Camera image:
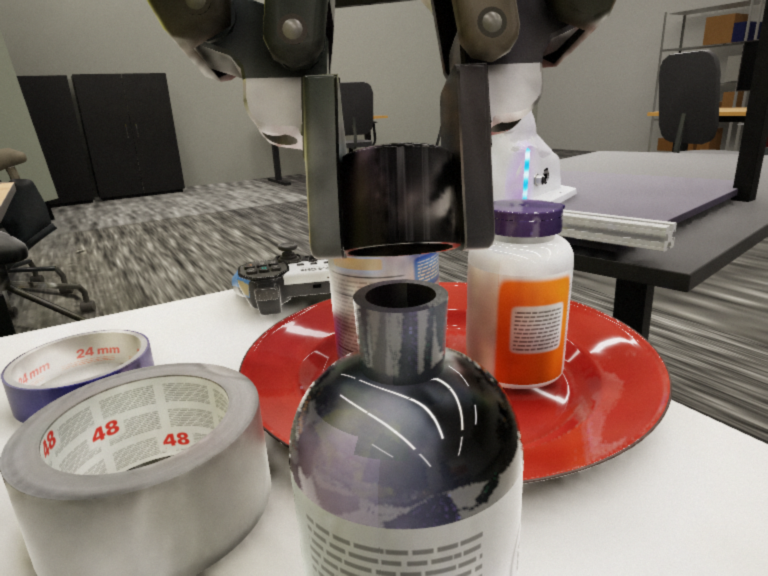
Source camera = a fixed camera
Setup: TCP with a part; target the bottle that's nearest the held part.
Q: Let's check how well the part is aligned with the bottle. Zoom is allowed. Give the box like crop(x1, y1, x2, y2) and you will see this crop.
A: crop(280, 130, 550, 400)
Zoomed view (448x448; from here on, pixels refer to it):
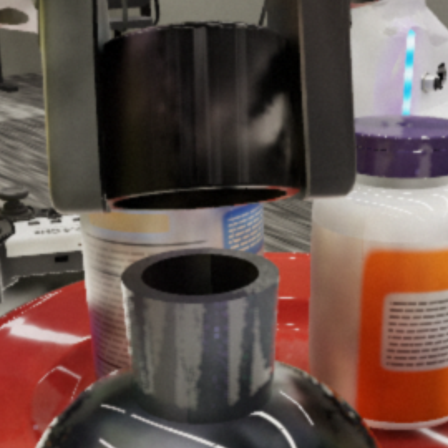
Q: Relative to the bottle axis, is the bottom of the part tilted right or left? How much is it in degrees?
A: right, 2°
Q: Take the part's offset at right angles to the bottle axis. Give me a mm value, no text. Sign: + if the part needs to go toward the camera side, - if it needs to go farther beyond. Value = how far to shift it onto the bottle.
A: -3.5
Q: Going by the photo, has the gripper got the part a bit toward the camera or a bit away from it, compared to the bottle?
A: A bit toward the camera, 3.5 mm.
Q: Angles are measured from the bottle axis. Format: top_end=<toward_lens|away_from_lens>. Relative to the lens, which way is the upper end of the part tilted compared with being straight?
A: top_end=away_from_lens
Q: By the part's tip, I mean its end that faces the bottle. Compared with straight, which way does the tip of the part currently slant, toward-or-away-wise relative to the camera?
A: Toward the camera
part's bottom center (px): [199, 200]
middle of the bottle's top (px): [199, 273]
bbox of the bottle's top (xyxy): [121, 247, 279, 302]
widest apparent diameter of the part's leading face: 204 px
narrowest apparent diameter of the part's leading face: 20 px
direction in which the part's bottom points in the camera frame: [0.06, 1.00, -0.03]
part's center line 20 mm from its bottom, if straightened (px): [194, 46]
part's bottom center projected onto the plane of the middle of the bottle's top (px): [202, 281]
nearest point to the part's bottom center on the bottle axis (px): [196, 193]
